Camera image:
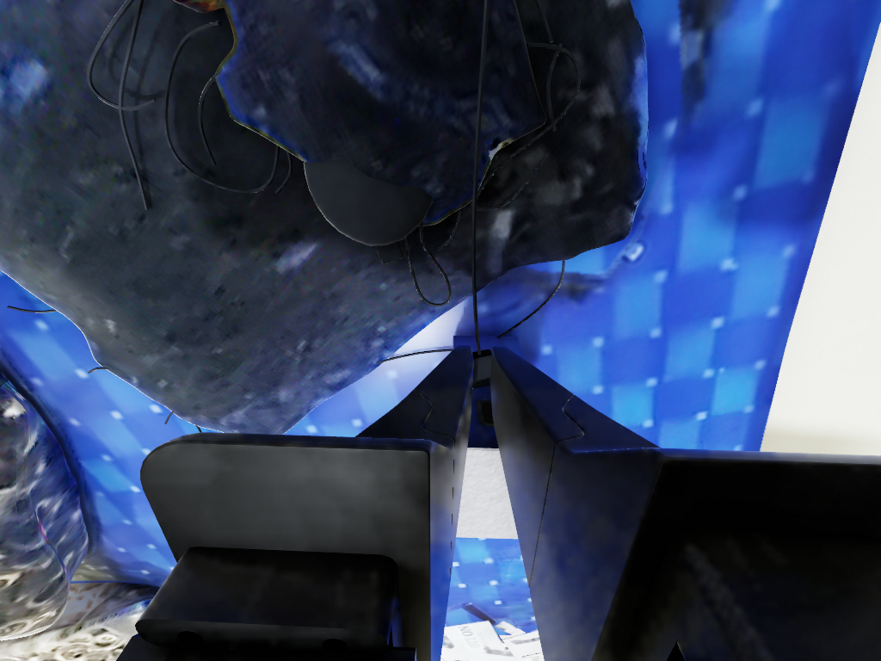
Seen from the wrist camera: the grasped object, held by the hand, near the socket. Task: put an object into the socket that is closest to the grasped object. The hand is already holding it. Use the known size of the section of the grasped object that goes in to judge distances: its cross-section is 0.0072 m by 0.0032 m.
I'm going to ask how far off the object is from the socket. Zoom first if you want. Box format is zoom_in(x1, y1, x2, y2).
zoom_in(400, 270, 570, 440)
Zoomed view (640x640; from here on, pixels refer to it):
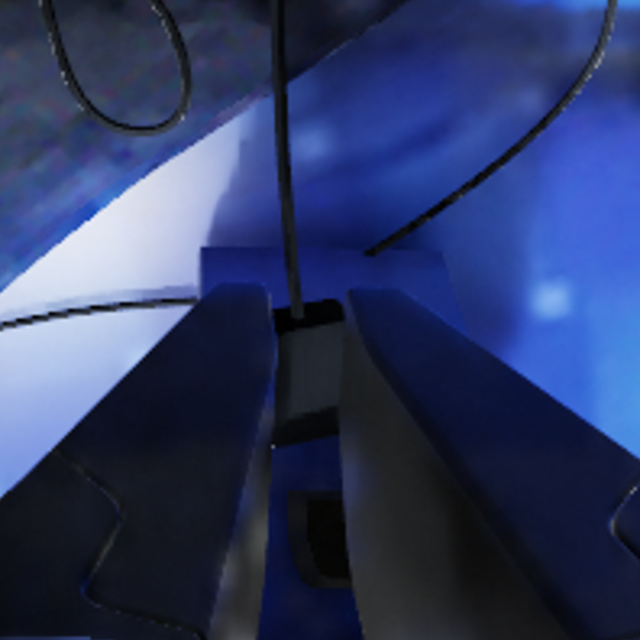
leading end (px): (301, 432)
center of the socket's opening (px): (391, 539)
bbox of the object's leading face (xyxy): [252, 412, 350, 453]
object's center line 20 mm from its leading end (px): (317, 208)
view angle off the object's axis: 54°
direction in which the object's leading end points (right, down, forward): [-0.01, 0.88, 0.47]
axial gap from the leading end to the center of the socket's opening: 5.3 mm
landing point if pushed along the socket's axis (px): (297, 485)
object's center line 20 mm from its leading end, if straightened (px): (319, 209)

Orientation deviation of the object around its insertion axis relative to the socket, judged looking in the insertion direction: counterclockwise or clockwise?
counterclockwise

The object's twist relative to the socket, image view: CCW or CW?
CCW

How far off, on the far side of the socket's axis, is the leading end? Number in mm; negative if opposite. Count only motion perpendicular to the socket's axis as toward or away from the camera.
5.0

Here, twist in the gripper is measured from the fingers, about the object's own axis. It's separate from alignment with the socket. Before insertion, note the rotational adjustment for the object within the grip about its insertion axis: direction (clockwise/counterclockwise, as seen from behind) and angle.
Clockwise, 22°

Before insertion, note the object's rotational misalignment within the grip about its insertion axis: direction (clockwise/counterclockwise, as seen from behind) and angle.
Counterclockwise, 22°

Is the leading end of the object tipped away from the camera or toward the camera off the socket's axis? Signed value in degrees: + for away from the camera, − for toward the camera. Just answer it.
-1

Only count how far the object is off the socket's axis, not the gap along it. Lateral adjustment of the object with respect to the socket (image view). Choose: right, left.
Right

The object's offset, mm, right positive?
-7.8 mm
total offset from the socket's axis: 9.2 mm
